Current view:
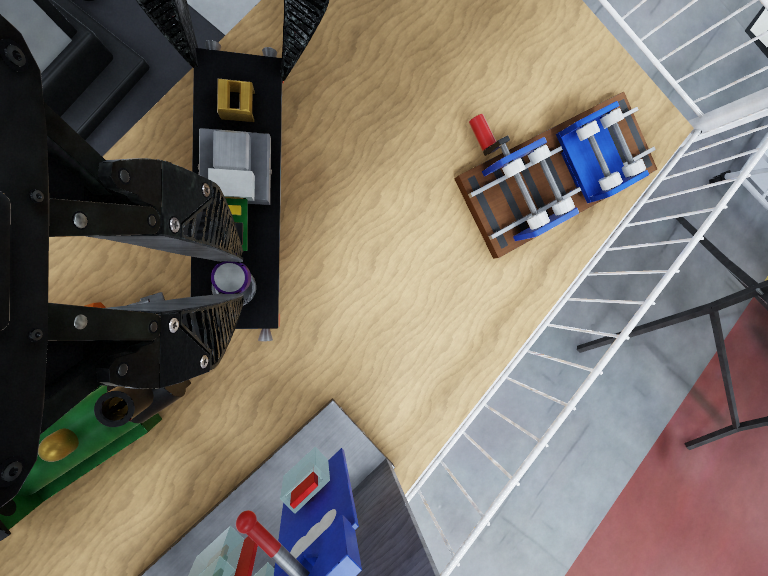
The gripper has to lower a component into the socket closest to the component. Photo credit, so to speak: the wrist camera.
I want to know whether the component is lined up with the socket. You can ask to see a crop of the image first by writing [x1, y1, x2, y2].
[180, 230, 280, 330]
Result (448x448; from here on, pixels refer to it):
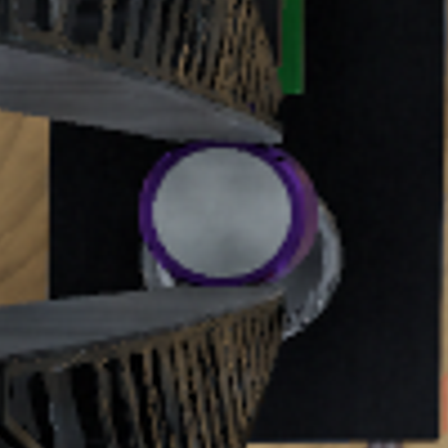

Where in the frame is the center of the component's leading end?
(239, 213)

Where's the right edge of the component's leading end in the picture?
(319, 214)

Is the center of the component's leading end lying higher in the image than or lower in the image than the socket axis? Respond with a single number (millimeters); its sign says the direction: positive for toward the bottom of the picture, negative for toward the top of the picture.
-5

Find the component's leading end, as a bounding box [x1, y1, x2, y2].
[158, 137, 319, 290]

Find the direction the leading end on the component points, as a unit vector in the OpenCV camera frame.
[-0.18, -0.01, 0.98]

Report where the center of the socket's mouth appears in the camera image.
(239, 256)

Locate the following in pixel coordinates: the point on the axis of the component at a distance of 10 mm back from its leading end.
(222, 212)

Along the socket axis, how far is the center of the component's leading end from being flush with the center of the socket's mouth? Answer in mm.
Unclear from nearly end-on: roughly 6 to 31 mm. A side view would help.

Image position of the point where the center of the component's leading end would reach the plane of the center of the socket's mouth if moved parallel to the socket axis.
(258, 215)
